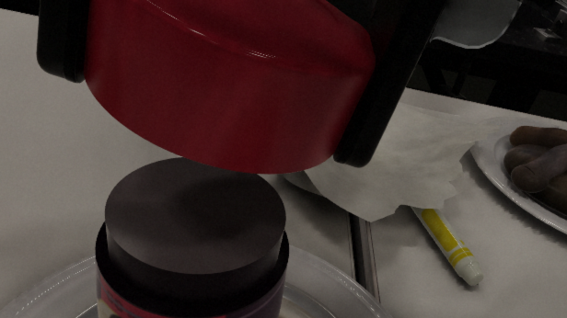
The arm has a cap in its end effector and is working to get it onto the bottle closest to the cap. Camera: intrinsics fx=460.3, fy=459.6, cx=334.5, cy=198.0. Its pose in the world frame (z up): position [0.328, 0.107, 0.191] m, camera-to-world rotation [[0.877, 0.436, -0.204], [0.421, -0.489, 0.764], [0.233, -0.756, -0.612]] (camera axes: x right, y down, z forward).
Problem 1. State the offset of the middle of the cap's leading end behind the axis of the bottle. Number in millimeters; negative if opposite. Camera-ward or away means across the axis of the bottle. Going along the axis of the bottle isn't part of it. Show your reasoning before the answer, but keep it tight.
Leading end at (224, 95), bottle at (200, 207)
Gap along the axis ≈ 32.3 mm
Pushed straight on, it lands at (212, 214)
Its miss has a component of 5.7 px toward the viewer
Scale that way ≈ 2.76 px/mm
Offset = 5.7 / 2.76 = 2.1 mm
Final answer: -2.1

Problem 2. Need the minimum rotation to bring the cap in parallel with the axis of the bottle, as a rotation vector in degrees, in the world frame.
[6, -8, 0]

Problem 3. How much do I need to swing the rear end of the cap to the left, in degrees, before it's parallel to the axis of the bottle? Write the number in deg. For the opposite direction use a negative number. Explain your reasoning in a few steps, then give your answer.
Leading end at (224, 95)
10 mm back along its center line: (237, 49)
If it were straight, that would be at (228, 47)
The difference has a component of 9.0 px to the right
At about 5.53 px/mm, that's 9.0 / 5.53 = 1.6 mm
Its rear end leans asin(1.6 / 10) = 9° that way, so its leading end points to the left
Final answer: +9

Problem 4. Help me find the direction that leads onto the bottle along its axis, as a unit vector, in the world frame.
[0.00, 0.00, -1.00]

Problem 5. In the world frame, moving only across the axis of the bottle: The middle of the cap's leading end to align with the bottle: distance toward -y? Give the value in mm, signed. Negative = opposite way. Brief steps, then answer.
Move to the right ≈ -3.0 mm, along [0.82, 0.57, 0.00]
Move away from the viewer ≈ 2.1 mm, along [-0.57, 0.82, 0.00]
y: -3.0 × 0.57 + 2.1 × 0.82 = 0.0 mm
Final answer: 0.0
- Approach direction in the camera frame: [-0.23, 0.76, 0.61]
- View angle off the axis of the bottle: 48 degrees
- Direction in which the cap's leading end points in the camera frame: [-0.39, 0.73, 0.56]
